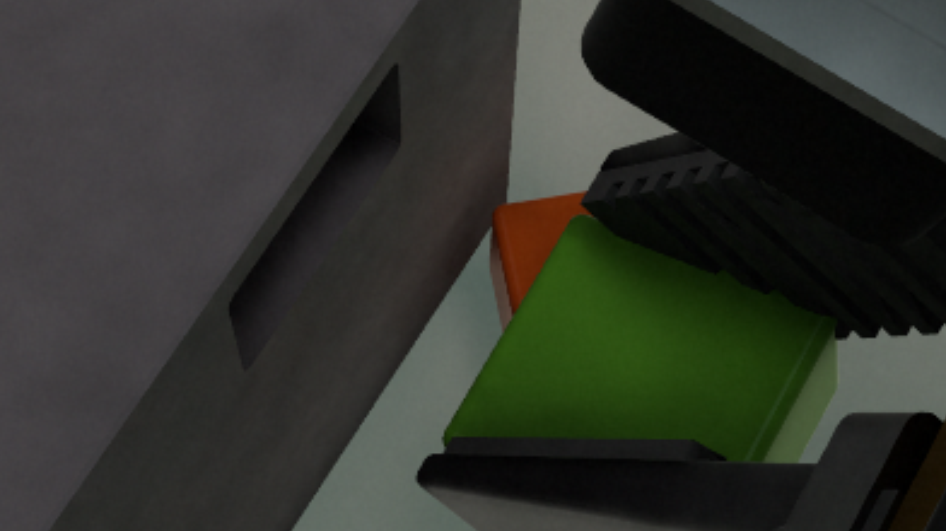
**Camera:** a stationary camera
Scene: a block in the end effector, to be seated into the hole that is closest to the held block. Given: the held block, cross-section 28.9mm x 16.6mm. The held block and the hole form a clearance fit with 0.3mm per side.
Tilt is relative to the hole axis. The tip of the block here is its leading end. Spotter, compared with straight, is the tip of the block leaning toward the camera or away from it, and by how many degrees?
Away from the camera, 10°
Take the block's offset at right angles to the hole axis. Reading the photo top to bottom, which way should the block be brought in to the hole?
Toward the top
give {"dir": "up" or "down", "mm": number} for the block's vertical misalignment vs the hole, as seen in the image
{"dir": "down", "mm": 2.5}
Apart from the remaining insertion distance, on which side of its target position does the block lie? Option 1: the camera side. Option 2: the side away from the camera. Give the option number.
2
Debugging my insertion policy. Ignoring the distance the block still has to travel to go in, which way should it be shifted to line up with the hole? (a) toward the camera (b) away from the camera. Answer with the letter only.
a
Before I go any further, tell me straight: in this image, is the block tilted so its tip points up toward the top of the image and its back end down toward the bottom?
No
